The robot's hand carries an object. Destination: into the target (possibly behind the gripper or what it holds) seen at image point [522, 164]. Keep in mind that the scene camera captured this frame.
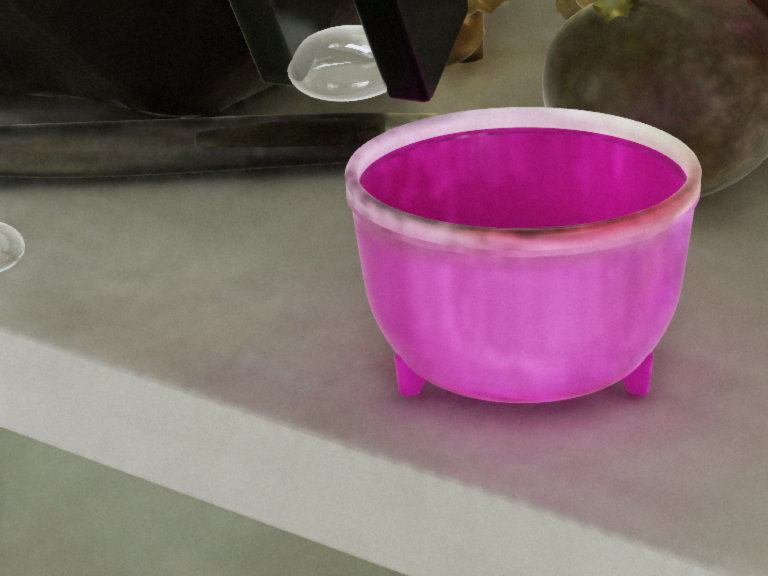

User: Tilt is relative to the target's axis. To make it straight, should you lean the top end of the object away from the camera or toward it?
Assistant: away

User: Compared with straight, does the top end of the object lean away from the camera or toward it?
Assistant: toward

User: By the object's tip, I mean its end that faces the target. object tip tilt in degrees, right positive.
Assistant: 2

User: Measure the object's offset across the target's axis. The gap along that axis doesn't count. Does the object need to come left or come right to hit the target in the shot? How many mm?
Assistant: Right, 28 mm

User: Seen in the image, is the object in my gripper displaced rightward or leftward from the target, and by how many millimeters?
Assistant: Leftward, 28 mm

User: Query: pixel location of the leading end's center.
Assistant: (349, 81)

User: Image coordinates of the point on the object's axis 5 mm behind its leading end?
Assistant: (347, 53)

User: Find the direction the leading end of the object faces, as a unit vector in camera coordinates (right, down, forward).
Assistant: [0.07, 0.87, 0.49]

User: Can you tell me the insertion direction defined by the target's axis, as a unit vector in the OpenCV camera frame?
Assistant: [0.03, 0.92, 0.39]

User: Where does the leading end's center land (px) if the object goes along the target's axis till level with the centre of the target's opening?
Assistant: (352, 167)

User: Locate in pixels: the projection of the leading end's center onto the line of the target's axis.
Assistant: (522, 78)
